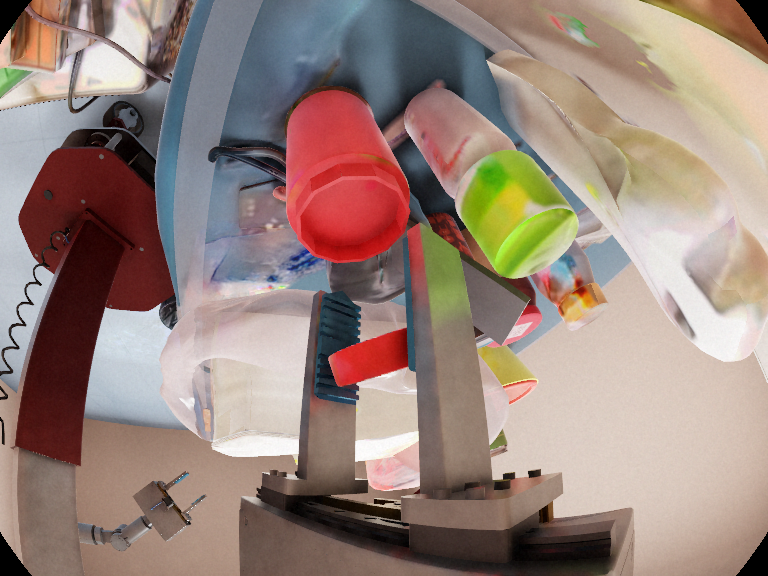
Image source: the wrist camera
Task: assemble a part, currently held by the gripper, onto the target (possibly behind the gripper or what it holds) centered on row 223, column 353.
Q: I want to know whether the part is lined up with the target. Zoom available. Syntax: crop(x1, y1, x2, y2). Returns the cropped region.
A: crop(230, 120, 550, 440)
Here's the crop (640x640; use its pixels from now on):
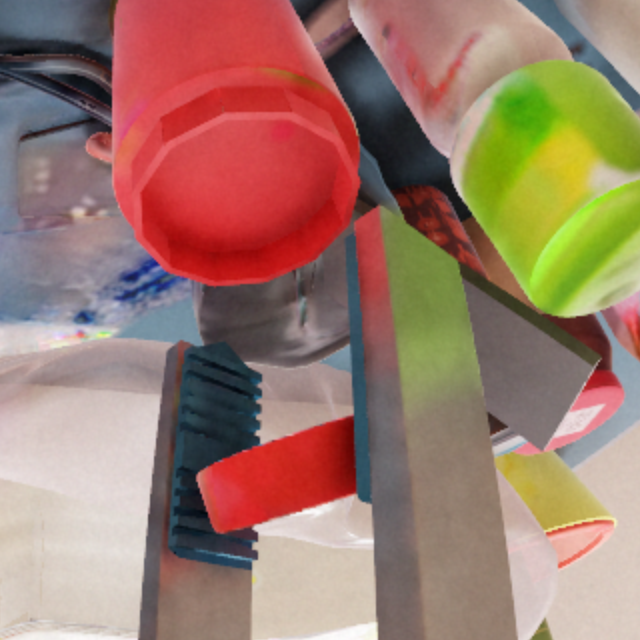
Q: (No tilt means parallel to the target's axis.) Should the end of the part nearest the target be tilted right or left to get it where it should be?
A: right
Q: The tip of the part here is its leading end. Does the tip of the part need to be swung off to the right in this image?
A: Yes.
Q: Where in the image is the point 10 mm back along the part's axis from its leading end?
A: (332,487)
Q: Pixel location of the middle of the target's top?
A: (247,207)
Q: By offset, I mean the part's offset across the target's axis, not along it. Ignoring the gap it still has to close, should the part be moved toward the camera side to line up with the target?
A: Yes
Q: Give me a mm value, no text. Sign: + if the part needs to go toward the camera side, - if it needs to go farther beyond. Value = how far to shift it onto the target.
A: 31.6
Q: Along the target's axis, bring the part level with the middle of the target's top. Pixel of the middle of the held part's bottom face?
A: (282,311)
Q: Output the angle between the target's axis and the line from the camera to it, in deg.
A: 42
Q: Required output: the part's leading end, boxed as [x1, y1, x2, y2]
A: [195, 394, 435, 474]
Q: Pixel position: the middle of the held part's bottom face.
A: (316,437)
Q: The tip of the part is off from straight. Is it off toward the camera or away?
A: toward
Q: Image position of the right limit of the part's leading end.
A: (433,398)
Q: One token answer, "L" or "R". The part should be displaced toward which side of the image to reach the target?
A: L
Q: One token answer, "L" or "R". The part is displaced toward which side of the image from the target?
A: R
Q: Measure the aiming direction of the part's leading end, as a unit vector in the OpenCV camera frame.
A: [-0.31, -0.92, 0.24]
